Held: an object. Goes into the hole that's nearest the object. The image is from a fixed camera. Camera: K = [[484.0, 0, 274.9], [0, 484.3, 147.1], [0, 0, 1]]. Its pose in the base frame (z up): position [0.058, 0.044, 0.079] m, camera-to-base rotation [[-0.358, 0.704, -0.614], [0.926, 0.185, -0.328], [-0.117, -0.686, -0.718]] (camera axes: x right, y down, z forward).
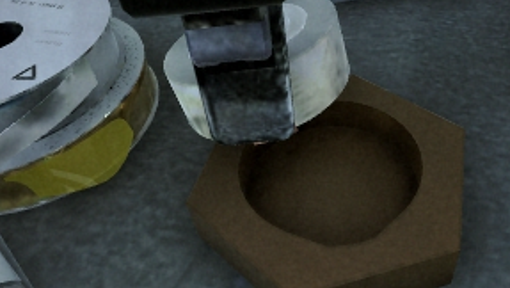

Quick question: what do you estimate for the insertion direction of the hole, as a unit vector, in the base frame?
[0.00, 0.00, -1.00]

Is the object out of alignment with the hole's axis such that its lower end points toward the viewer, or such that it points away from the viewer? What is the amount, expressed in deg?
Toward, 9 degrees

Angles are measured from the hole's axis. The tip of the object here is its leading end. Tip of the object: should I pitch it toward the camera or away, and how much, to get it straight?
Away, 9°

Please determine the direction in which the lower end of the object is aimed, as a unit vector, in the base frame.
[0.07, 0.22, -0.97]

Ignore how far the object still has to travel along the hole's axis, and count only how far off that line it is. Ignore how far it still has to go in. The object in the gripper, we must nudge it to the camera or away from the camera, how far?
To the camera, 24.5 mm.

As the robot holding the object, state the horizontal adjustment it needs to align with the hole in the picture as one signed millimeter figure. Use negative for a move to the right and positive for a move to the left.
-15.9 mm

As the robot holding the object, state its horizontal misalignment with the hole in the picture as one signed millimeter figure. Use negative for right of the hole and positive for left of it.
+15.9 mm

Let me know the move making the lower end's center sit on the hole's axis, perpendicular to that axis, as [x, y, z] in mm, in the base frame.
[15.8, 24.6, 0.0]

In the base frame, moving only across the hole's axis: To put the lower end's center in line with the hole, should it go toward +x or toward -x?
+x

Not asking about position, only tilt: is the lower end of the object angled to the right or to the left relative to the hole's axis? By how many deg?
Right, 10 degrees

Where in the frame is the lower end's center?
(266, 90)

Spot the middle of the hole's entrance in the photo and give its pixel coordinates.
(328, 163)

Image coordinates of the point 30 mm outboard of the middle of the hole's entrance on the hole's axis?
(323, 84)

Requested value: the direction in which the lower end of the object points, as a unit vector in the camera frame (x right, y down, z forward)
[0.29, 0.76, 0.58]

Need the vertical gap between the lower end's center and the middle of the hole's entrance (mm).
10.5 mm

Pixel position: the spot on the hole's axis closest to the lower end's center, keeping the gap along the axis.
(327, 138)

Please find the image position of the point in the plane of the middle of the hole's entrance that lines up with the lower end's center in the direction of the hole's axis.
(271, 114)
